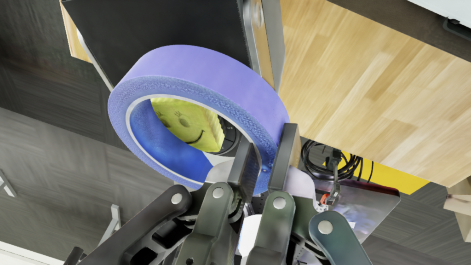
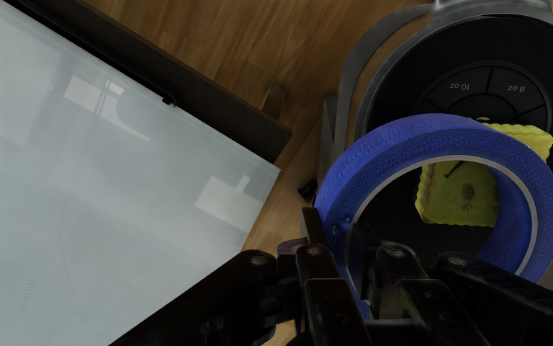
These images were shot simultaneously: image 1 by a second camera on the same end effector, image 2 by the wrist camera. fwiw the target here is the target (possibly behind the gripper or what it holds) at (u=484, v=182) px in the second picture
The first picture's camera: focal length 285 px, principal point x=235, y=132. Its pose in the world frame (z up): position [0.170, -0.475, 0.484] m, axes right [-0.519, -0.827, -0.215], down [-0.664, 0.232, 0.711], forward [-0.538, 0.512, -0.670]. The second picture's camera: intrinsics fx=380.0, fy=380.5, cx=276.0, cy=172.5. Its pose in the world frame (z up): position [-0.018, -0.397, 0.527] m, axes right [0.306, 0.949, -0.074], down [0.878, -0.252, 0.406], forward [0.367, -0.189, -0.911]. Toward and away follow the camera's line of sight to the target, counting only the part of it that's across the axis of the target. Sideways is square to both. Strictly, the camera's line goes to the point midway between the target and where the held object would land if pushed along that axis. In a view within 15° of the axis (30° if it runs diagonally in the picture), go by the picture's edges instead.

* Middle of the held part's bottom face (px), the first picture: x=207, y=118
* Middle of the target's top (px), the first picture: x=178, y=129
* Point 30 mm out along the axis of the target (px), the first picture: x=162, y=162
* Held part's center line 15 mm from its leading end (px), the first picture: x=198, y=136
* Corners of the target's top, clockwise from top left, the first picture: x=132, y=102, x=201, y=100, x=221, y=153, x=161, y=151
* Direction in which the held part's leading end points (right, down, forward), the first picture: [0.30, -0.74, 0.60]
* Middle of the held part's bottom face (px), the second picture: x=418, y=219
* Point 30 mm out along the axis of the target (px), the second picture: x=515, y=213
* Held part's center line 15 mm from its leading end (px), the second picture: x=431, y=235
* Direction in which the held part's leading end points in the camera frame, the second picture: [-0.03, -0.36, 0.93]
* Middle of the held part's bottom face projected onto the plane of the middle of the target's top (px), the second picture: x=413, y=210
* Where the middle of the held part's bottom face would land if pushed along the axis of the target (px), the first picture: x=211, y=109
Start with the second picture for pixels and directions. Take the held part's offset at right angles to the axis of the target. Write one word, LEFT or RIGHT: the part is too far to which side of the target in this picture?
LEFT
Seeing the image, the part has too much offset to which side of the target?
The left
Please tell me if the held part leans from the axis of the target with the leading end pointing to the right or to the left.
Left
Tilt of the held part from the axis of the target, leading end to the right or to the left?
Left
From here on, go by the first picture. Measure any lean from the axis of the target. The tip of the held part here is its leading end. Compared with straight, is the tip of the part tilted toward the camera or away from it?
The tip is tilted 6° toward the camera.
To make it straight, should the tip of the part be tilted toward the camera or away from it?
The tip should be tilted 6° away from the camera.
